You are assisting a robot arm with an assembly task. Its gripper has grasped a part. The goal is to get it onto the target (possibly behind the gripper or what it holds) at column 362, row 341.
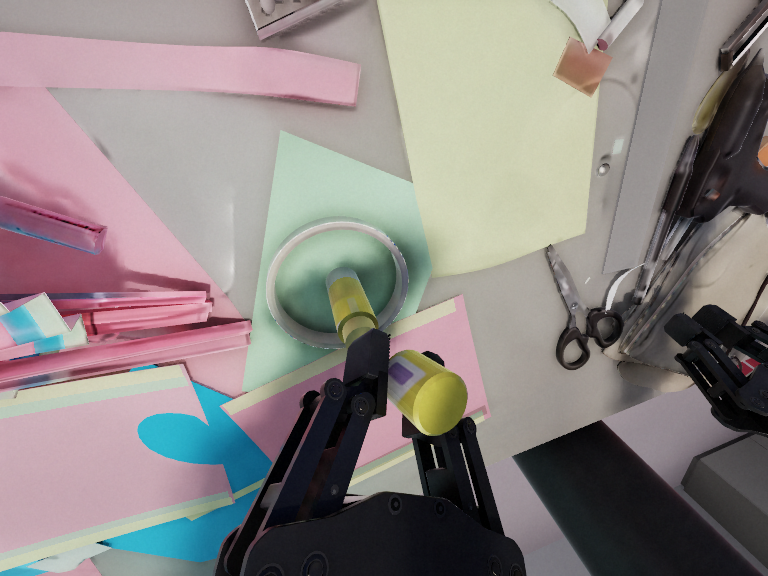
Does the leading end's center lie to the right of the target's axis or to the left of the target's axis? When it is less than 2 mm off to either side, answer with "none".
Right
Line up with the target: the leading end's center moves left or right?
Left
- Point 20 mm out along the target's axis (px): [372, 369]
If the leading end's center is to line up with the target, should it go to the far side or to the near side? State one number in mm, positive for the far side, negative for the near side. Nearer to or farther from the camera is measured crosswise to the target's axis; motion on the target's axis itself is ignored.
5
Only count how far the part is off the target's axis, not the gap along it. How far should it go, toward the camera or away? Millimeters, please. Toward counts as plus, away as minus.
-5 mm
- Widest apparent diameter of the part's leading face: 56 px
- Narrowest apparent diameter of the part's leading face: 45 px
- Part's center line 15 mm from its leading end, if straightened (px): [419, 407]
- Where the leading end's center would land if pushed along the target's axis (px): [381, 324]
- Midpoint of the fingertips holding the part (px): [397, 342]
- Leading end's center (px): [405, 376]
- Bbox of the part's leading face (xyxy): [380, 349, 428, 402]
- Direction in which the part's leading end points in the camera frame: [-0.44, -0.14, 0.89]
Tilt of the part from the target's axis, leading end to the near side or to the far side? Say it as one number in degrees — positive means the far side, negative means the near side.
14
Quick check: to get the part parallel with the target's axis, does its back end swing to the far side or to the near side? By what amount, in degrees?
14° to the far side
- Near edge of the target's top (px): [356, 328]
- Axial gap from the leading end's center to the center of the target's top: 35 mm
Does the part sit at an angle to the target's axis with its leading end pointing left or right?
Left
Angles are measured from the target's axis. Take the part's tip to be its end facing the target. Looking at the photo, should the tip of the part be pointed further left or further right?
It should be pointed further right.
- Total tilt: 21°
